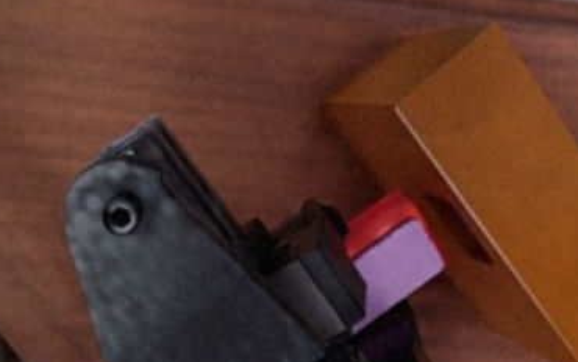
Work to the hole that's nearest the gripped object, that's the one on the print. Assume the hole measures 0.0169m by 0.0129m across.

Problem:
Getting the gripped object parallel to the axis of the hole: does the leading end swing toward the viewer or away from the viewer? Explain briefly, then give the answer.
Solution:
If it were straight, the gripped object would be seen about 78° from end-on
It's seen about 82° from end-on
Its back end leans 82 - 78 = 4° away from the viewer, so its leading end points toward the viewer
=> Away
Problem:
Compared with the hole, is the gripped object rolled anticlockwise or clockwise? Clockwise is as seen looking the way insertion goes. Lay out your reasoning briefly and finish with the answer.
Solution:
Across its leading end, its midline runs from x=407, y=198 to x=441, y=255
Matched to the hole, that would run from x=404, y=195 to x=445, y=258
So it's rolled about 14° clockwise
=> Clockwise
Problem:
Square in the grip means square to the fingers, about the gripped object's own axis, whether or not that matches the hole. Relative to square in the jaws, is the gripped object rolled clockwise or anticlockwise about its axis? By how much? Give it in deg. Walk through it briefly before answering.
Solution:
Across its leading end, its midline runs from x=407, y=198 to x=441, y=255
Square in the fingers, that would run from x=404, y=195 to x=445, y=258
So it's rolled about 14° clockwise
=> 14 degrees clockwise
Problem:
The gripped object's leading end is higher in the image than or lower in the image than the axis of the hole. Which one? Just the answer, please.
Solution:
Higher
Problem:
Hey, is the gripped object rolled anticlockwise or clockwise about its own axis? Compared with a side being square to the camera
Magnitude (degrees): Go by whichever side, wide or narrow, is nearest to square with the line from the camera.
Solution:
33 degrees clockwise
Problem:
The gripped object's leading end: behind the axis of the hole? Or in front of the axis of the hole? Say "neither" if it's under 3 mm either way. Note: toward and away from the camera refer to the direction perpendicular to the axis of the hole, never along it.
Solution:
Behind
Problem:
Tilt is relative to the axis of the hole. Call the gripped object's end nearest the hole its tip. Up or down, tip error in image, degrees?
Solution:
Down 5°
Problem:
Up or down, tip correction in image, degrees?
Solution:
Up 5°
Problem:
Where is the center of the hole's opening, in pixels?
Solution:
x=459, y=229
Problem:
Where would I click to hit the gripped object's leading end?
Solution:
x=425, y=227
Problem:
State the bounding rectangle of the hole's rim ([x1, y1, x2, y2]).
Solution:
[421, 192, 498, 268]
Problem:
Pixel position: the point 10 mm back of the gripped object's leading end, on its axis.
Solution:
x=383, y=257
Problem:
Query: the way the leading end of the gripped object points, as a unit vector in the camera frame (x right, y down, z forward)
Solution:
[0.81, -0.58, 0.08]
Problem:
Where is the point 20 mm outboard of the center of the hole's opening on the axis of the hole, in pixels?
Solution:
x=380, y=298
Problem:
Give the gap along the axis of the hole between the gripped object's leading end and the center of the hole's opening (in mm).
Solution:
3.6
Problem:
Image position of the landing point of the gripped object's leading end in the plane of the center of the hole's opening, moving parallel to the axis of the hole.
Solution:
x=438, y=215
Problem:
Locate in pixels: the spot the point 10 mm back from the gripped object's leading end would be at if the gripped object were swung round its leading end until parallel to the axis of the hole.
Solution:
x=387, y=260
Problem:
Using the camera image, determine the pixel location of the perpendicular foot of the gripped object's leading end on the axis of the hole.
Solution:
x=445, y=241
